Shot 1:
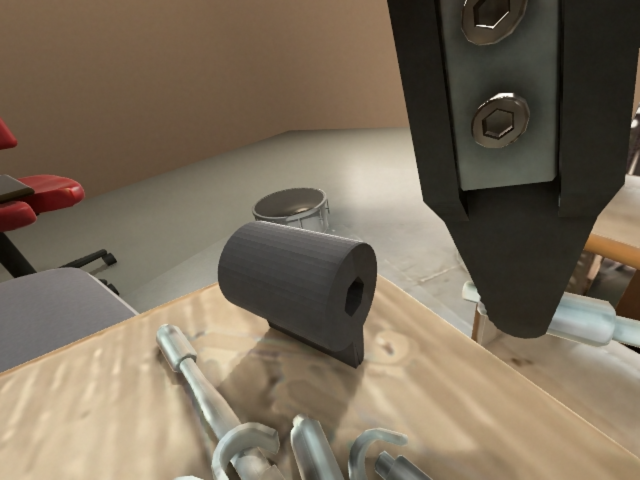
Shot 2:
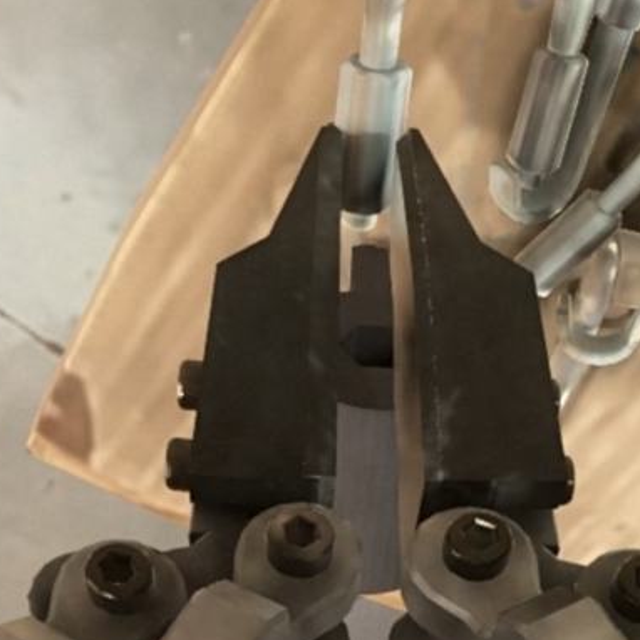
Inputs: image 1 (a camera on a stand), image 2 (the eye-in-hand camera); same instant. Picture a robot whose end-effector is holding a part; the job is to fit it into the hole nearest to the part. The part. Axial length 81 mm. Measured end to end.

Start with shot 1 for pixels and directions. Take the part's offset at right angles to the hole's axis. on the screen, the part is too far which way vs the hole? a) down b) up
b
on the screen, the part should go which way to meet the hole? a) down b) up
a
